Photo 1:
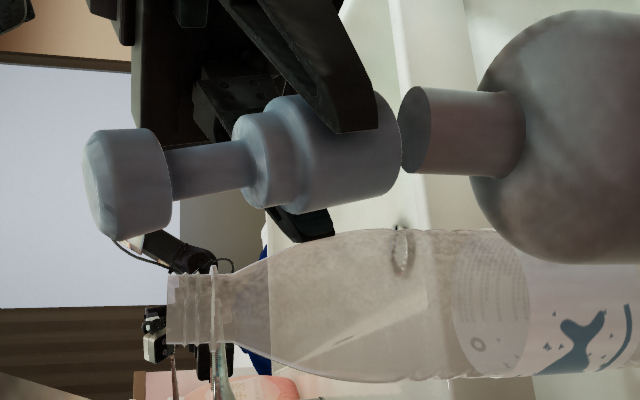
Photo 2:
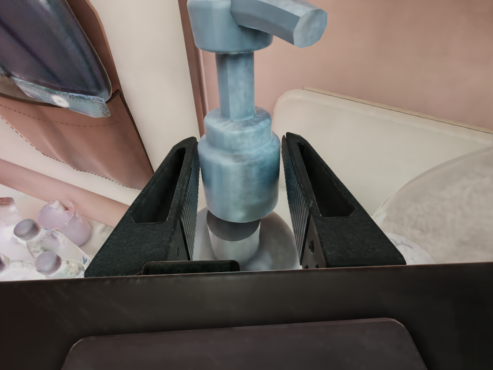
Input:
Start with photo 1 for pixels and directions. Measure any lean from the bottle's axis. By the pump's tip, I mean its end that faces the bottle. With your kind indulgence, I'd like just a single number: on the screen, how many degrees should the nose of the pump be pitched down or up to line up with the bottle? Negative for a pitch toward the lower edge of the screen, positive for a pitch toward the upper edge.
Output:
-10.2°
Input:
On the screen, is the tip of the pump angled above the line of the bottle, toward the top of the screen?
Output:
Yes
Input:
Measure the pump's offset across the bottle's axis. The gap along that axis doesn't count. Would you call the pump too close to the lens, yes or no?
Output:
No
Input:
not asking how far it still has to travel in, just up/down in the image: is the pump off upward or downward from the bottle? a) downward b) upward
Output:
a
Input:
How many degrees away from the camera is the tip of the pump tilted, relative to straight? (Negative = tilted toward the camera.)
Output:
14.9°
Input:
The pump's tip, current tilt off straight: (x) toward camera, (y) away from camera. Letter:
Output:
y
